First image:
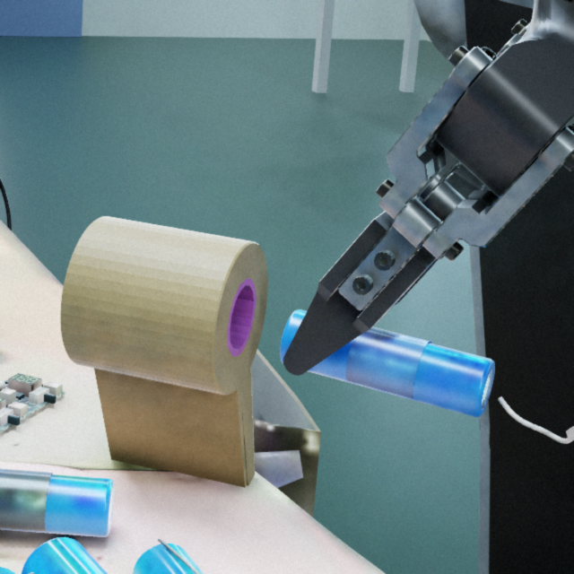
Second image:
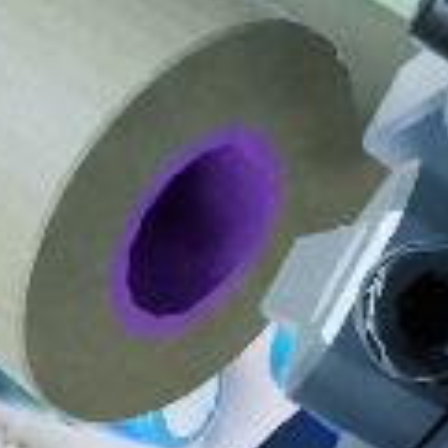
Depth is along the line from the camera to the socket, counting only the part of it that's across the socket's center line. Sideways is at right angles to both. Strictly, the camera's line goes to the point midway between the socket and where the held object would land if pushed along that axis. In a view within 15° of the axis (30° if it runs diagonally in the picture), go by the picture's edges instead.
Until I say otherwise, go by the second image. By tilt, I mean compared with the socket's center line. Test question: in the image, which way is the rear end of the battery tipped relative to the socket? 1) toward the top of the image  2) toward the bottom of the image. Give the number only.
2

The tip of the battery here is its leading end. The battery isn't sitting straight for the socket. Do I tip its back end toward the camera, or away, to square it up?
Toward

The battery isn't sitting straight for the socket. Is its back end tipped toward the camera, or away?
Away

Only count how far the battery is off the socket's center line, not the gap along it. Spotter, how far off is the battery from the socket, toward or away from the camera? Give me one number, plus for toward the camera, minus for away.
-2.7 mm

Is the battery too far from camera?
Yes
